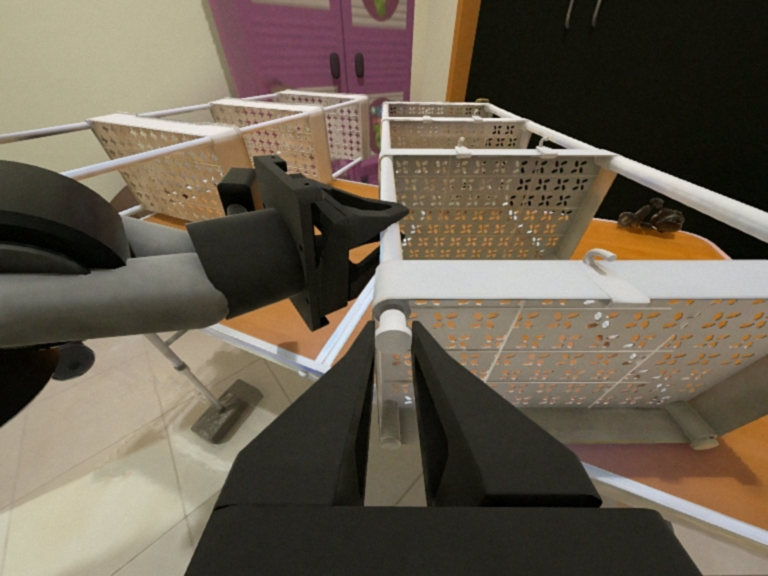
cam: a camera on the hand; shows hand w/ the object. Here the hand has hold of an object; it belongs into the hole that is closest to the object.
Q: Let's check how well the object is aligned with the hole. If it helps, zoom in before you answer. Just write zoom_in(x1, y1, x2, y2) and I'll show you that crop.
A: zoom_in(360, 290, 460, 390)
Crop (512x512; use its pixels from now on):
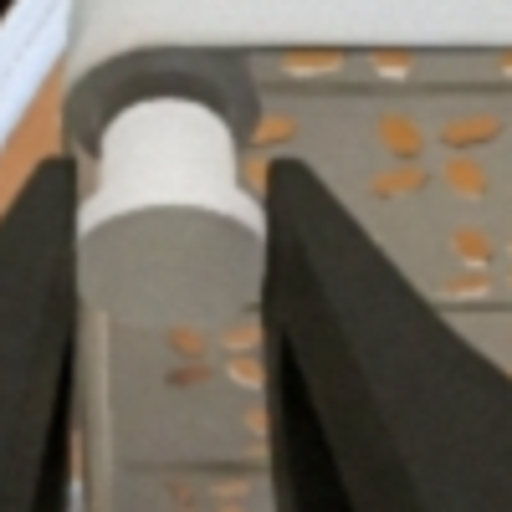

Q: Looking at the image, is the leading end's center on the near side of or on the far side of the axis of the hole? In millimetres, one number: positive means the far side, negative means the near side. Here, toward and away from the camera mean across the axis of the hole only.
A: 2.2

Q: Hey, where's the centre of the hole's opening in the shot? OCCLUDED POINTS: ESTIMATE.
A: (164, 120)

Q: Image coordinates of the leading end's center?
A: (166, 140)

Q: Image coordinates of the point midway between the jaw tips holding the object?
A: (170, 208)

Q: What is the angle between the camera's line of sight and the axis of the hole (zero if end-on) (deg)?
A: 47 degrees

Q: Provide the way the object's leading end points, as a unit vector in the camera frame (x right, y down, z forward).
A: [0.00, -0.65, 0.76]

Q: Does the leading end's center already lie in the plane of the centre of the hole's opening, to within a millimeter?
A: yes

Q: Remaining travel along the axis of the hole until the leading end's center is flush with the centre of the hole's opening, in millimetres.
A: 0.7 mm

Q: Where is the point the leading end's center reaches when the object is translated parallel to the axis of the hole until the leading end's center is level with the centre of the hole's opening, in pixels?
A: (166, 135)
